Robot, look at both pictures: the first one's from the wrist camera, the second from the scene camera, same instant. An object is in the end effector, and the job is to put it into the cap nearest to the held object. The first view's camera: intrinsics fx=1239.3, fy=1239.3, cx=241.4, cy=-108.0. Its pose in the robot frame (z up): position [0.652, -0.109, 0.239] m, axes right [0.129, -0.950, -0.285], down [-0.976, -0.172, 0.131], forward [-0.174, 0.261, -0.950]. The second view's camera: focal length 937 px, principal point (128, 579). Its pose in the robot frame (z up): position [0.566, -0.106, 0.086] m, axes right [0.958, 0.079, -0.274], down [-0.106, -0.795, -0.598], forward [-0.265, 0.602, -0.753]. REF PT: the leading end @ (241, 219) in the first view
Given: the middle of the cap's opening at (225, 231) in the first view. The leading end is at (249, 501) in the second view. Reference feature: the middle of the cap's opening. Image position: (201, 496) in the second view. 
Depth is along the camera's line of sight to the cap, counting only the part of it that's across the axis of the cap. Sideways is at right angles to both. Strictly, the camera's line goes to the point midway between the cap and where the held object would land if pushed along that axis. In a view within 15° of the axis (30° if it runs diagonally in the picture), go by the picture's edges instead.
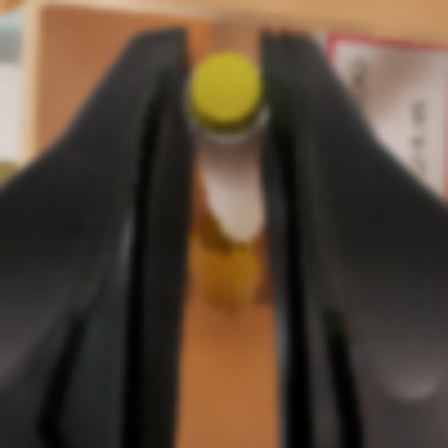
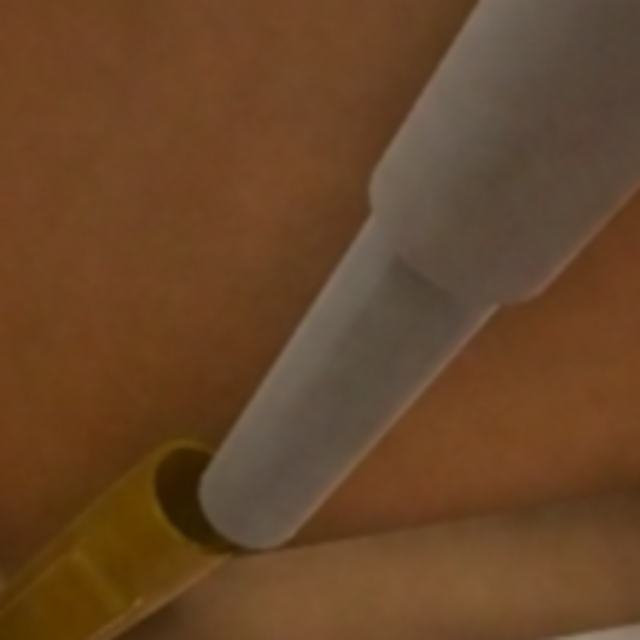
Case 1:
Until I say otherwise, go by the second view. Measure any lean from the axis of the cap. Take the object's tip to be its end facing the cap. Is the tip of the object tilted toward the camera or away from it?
away

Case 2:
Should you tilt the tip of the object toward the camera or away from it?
toward

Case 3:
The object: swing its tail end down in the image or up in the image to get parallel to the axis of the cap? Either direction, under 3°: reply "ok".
down

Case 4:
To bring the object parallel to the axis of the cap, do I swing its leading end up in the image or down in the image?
up

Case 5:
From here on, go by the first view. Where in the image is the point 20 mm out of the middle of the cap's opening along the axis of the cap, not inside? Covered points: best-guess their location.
(228, 188)

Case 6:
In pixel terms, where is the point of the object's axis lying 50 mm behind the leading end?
(235, 169)

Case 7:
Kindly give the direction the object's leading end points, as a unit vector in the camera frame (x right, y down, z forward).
[0.02, 0.38, 0.92]

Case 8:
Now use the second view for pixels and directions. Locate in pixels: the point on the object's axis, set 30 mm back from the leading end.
(517, 153)

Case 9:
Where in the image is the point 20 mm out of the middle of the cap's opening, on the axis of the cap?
(389, 347)

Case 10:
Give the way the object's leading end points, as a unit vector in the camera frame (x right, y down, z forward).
[-0.27, 0.43, 0.86]

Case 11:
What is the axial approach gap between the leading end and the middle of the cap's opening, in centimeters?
0.49 cm

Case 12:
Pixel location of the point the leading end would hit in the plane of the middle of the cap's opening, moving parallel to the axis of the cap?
(210, 529)

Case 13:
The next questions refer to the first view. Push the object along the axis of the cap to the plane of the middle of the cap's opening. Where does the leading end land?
(240, 229)
